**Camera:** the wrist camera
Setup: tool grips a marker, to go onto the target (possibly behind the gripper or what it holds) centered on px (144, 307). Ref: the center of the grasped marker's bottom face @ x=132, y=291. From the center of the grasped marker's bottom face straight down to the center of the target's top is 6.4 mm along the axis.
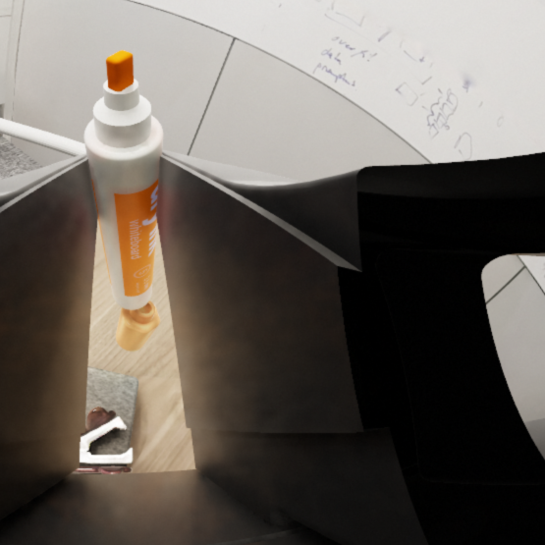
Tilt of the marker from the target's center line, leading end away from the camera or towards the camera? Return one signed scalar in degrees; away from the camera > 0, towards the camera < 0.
20

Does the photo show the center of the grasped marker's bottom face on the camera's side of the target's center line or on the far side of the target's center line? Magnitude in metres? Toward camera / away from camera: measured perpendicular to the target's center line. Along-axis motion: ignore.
0.0003 m to the far side

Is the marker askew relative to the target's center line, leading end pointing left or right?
Right
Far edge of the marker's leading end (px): x=138, y=274
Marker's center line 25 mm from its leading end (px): x=130, y=266
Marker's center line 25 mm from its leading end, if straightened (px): x=146, y=253
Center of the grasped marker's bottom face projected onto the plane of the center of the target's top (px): x=128, y=300
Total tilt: 21°
